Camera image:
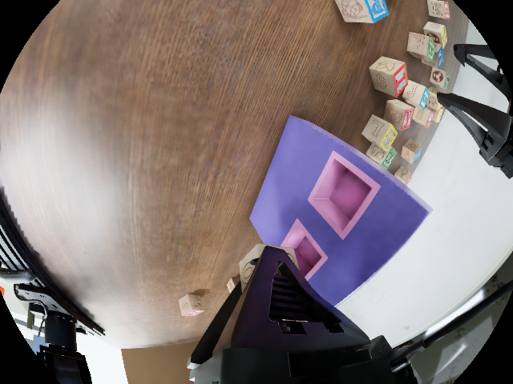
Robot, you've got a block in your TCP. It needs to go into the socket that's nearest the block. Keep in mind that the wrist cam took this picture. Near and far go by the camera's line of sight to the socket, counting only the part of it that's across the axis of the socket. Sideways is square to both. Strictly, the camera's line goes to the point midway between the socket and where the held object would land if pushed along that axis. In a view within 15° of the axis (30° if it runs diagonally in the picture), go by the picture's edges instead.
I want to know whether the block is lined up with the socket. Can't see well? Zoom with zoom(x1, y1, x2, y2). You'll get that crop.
zoom(210, 170, 370, 330)
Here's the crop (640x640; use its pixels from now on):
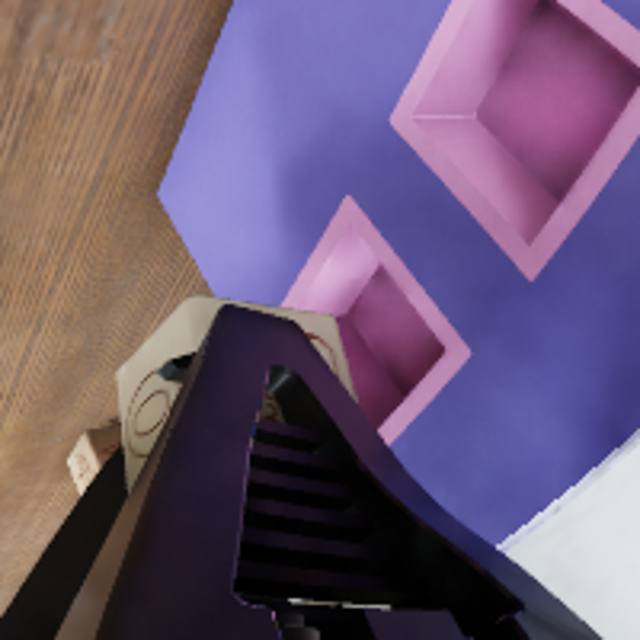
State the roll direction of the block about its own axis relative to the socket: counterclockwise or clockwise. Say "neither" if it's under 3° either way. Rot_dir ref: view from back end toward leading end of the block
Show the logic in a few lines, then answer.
Across its leading end, its midline runs from (291, 353) to (325, 503)
Matched to the socket, that would run from (284, 360) to (333, 497)
So it's rolled about 9° clockwise
Answer: clockwise
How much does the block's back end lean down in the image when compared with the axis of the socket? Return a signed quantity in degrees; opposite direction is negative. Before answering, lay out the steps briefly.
Leading end at (307, 425)
20 mm back along its center line: (210, 420)
If it were straight, that would be at (212, 453)
The difference has a component of 32.4 px up in the image
At about 5.91 px/mm, that's 32.4 / 5.91 = 5.5 mm
Its back end leans asin(5.5 / 20) = 16° that way, so its leading end points down in the image
Answer: -16
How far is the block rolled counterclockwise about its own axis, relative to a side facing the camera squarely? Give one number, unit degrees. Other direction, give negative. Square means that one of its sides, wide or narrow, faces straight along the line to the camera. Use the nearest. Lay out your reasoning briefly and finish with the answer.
Across its leading end, its midline runs from (291, 353) to (325, 503)
Square to the camera, that would run from (312, 344) to (302, 507)
So it's rolled about 25° counterclockwise
Answer: +25
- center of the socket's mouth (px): (356, 338)
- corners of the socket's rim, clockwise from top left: (349, 221), (447, 350), (361, 448), (284, 327)
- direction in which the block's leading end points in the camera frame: [0.88, 0.27, 0.40]
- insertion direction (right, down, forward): [0.86, 0.01, 0.51]
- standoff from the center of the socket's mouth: 15.2 mm
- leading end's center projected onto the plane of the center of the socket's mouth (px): (369, 405)
